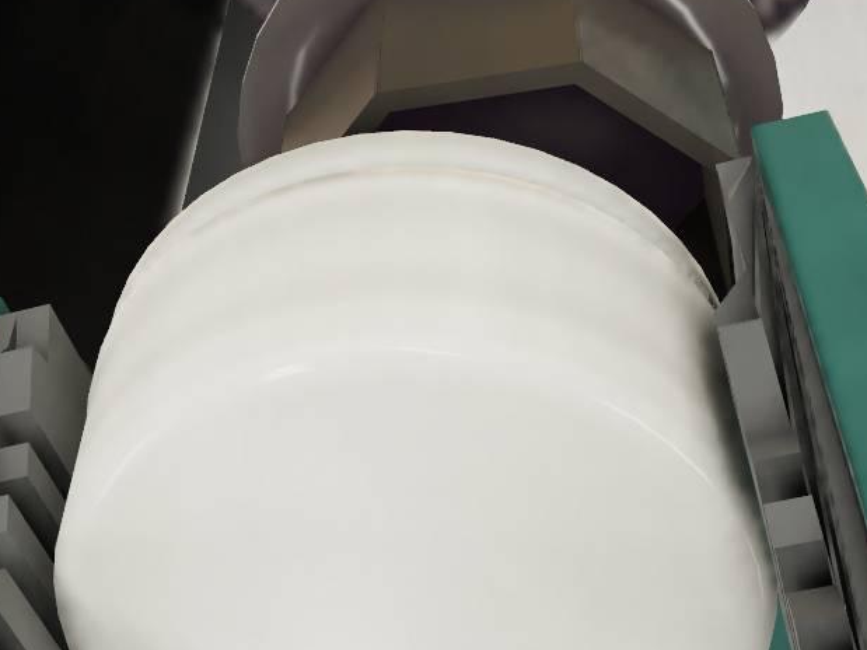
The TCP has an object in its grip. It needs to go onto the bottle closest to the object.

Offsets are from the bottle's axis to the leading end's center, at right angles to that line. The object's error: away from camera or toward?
Away from the camera.

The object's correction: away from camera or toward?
Toward the camera.

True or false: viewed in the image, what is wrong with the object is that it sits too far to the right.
False

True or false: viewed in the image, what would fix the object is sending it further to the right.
True
